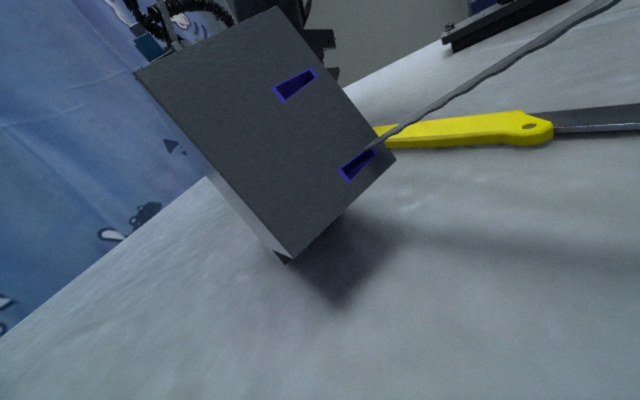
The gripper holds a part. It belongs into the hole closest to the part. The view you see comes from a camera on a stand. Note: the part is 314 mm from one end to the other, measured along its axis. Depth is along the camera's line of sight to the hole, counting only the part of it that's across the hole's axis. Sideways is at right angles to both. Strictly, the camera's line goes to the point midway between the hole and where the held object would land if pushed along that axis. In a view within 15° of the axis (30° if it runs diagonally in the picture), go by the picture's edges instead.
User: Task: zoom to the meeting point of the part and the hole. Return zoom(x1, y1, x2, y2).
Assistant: zoom(310, 80, 440, 210)
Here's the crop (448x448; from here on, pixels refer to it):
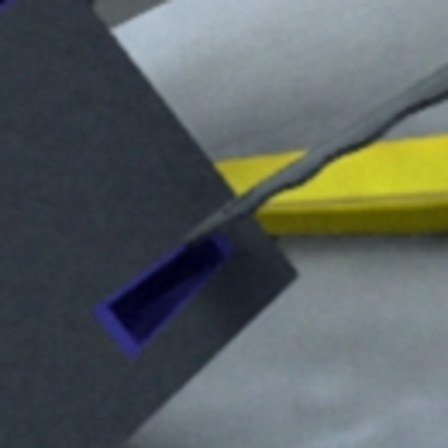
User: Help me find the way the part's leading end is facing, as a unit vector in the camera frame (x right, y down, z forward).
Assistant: [-0.48, 0.21, 0.85]
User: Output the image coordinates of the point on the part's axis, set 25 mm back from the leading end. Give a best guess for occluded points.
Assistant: (406, 102)
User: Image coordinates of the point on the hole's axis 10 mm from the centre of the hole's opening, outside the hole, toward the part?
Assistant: (226, 255)
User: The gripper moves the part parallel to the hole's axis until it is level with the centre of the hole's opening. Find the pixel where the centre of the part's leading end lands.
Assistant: (190, 236)
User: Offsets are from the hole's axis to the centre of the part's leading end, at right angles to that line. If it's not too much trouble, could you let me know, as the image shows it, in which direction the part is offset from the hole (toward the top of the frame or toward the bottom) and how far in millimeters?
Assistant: Toward the top of the frame, 3.4 mm
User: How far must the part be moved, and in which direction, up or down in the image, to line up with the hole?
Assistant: 3.4 mm down
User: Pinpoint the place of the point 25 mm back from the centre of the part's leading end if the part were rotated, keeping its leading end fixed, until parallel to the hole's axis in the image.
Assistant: (362, 113)
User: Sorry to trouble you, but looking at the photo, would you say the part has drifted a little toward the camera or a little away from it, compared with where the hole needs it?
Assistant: away
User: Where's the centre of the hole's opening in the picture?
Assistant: (173, 287)
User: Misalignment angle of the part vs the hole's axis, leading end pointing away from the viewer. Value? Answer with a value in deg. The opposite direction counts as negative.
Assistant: -12
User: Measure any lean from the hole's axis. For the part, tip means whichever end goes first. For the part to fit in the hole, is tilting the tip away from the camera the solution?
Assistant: Yes
